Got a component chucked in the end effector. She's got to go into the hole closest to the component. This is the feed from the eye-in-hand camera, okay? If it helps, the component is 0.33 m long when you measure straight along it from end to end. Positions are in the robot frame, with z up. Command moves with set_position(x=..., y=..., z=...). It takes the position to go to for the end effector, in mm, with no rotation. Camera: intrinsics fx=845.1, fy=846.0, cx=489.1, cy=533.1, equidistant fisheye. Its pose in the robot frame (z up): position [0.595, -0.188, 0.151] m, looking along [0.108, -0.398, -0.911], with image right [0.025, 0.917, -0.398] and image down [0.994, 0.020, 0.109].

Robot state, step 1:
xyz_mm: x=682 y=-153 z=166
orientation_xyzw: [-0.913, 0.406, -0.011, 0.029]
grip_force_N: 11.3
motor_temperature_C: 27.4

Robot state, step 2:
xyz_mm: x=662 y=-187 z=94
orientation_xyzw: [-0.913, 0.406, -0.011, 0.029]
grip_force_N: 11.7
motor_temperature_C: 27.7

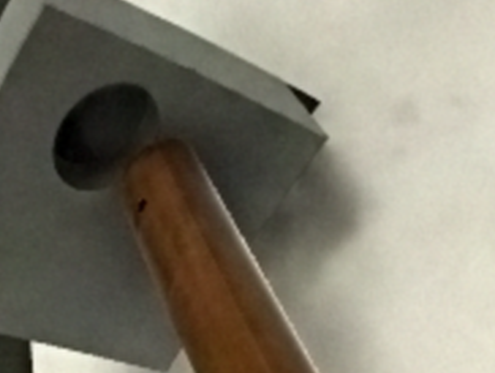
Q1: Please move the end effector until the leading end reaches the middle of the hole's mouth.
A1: set_position(x=657, y=-189, z=104)
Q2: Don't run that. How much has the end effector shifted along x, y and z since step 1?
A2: x=-20 y=-34 z=-72
